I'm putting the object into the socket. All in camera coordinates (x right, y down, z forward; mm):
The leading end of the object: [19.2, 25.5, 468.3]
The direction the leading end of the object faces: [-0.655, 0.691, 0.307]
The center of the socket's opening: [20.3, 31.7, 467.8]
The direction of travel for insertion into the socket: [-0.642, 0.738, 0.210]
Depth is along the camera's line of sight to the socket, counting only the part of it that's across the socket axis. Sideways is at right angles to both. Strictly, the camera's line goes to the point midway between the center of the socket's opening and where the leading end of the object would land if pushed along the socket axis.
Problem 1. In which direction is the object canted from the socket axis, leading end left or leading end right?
left
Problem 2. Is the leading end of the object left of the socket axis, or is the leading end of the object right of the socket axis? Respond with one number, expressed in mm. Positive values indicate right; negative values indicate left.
-5.0
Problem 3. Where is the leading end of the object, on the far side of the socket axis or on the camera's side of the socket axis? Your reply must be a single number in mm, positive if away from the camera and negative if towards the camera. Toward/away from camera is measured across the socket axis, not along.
1.0
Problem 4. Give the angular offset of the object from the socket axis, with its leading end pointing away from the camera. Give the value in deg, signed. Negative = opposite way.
6
